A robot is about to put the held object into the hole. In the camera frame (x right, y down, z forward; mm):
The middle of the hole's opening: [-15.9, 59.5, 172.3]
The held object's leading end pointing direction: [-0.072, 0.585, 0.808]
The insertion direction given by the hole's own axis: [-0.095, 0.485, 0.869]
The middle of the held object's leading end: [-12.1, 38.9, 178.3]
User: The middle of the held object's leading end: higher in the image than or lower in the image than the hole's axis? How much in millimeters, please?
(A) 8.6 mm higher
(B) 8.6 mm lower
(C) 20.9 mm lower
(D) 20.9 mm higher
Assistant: D
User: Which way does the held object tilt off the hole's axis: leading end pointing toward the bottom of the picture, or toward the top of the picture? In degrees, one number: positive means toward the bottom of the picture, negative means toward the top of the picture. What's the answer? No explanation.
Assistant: 7
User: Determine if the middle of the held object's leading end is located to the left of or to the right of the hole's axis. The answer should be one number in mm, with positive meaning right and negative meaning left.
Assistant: 3.4
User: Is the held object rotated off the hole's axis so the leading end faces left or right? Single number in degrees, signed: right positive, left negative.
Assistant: 1
